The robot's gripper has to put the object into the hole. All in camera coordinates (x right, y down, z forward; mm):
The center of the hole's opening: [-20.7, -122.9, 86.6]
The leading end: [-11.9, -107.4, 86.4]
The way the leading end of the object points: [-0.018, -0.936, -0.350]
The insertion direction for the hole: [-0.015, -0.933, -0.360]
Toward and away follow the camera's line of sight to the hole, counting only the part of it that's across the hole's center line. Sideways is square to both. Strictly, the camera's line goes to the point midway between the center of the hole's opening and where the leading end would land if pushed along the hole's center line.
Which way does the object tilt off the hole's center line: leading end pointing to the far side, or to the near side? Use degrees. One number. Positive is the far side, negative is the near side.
1
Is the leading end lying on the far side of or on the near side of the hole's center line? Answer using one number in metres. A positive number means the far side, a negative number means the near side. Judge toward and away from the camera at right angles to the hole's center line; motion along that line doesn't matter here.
-0.007
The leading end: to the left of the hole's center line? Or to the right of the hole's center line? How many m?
right, 0.008 m
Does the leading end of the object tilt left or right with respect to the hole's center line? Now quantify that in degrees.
0 deg
